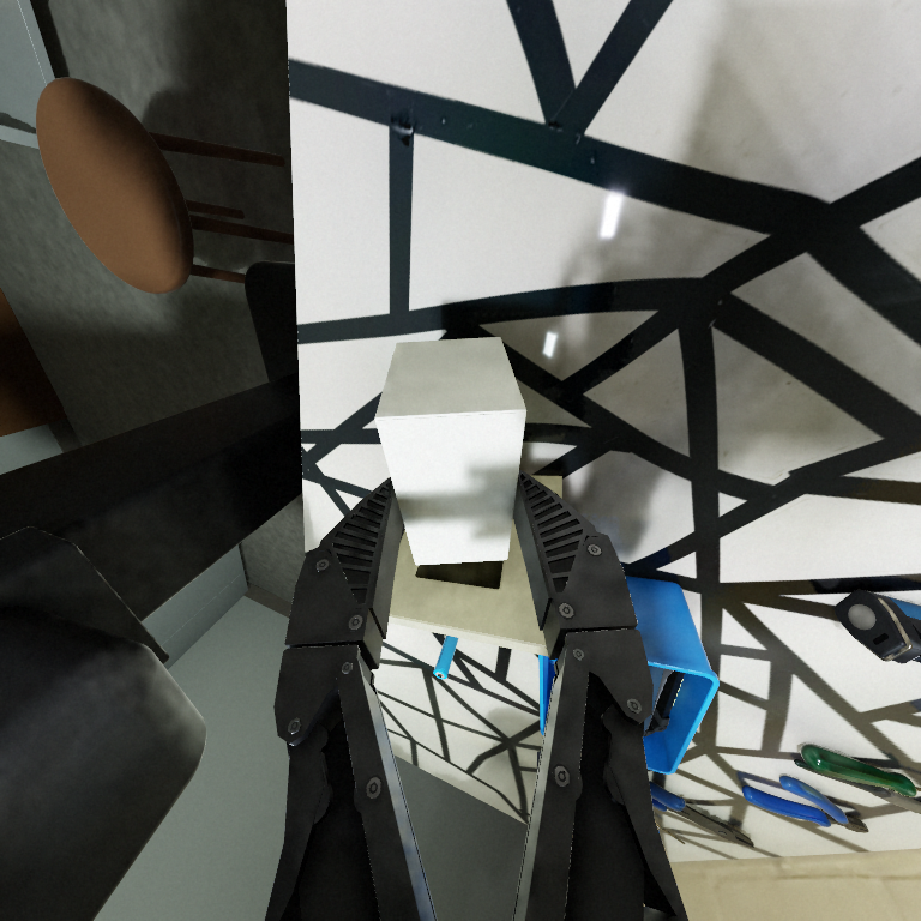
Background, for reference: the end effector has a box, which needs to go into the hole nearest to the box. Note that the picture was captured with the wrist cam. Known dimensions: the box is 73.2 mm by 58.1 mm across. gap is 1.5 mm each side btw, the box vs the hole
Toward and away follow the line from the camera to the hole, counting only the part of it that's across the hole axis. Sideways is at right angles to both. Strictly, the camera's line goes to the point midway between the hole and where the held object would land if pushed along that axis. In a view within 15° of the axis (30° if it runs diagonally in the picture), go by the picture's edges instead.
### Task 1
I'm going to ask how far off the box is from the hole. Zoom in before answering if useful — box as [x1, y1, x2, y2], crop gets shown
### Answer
[250, 330, 640, 720]
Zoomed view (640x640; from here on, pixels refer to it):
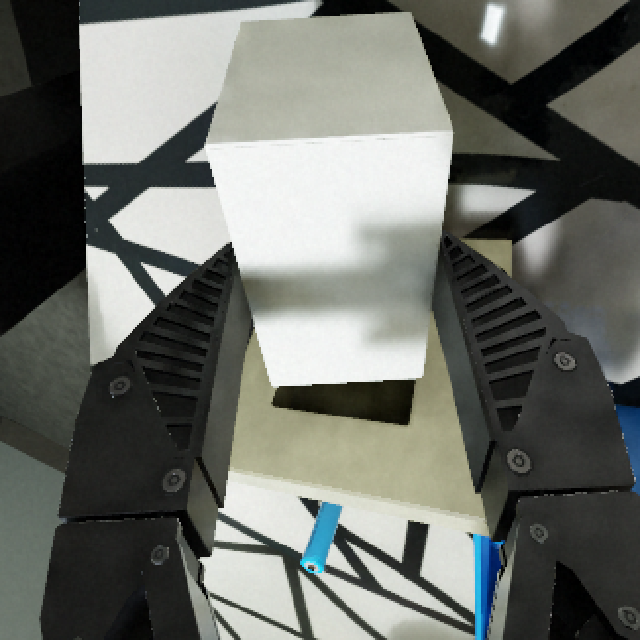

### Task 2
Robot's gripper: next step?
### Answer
Swing the box's back end 13° left, pivoting on its leading end. Twist it 16° clockwise, as seen from its back end. Shift the box 2.5 mm toward the camera. Then push it straight in.

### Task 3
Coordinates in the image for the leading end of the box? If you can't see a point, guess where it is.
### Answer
(343, 305)

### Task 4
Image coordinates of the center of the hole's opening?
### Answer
(355, 332)

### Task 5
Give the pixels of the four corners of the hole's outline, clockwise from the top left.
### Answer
(315, 261), (431, 266), (409, 426), (270, 406)

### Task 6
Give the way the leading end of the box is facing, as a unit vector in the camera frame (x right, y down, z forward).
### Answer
[0.04, 0.73, 0.68]

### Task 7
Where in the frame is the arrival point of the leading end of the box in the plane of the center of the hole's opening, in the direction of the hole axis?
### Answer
(354, 327)
